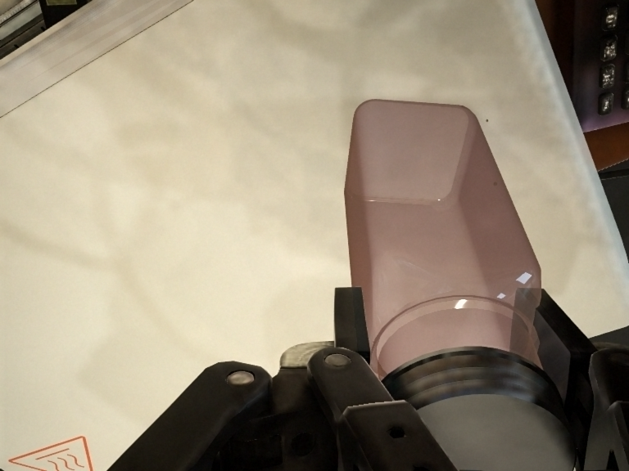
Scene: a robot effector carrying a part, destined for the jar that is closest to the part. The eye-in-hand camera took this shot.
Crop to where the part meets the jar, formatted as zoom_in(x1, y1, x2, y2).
zoom_in(269, 111, 629, 471)
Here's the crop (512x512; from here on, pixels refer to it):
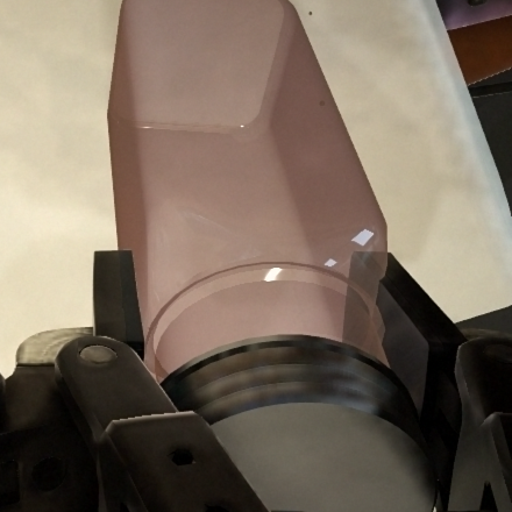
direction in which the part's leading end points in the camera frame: [0.03, -0.51, 0.86]
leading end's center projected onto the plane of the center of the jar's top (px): [266, 414]
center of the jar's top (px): [278, 410]
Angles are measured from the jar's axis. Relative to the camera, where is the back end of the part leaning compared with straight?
Toward the camera
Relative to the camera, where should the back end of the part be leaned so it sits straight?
Away from the camera
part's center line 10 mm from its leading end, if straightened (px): [282, 502]
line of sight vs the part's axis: 48°
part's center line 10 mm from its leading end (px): [283, 495]
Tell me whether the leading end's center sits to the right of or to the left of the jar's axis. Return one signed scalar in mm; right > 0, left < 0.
-2
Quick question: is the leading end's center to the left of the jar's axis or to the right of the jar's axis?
left
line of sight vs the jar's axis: 54°
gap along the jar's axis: 6 mm
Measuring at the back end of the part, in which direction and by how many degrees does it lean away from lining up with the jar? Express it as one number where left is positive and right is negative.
-2°
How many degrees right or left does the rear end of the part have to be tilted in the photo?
2° left.
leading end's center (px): [271, 443]
